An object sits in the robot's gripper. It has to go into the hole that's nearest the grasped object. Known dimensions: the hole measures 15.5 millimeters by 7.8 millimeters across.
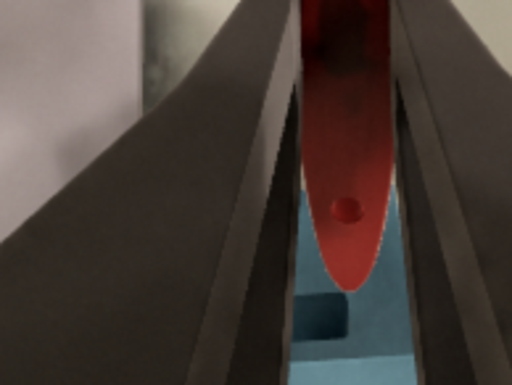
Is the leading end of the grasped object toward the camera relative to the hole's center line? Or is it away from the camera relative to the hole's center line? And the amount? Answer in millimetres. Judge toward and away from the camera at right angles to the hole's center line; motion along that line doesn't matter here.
away, 0.3 mm

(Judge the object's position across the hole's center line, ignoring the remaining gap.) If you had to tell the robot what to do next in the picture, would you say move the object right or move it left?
I'd say move it left.

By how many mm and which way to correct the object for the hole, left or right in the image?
8.0 mm left

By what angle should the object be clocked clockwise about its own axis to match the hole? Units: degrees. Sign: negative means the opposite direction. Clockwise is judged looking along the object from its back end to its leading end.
-7

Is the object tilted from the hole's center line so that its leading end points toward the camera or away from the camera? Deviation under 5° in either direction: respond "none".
none

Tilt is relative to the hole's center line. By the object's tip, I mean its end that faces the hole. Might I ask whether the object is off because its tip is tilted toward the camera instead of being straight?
No

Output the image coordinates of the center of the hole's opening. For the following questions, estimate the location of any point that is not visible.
(293, 317)

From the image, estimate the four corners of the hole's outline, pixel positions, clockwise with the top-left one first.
(238, 298), (347, 291), (350, 338), (236, 346)

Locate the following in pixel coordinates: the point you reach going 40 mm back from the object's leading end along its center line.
(345, 32)

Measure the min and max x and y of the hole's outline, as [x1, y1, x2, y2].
[236, 291, 350, 346]

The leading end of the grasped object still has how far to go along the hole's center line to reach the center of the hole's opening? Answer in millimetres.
5.7 mm

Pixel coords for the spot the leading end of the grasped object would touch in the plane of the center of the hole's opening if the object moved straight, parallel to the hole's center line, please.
(350, 312)

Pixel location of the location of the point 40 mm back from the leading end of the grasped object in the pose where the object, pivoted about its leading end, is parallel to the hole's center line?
(341, 23)
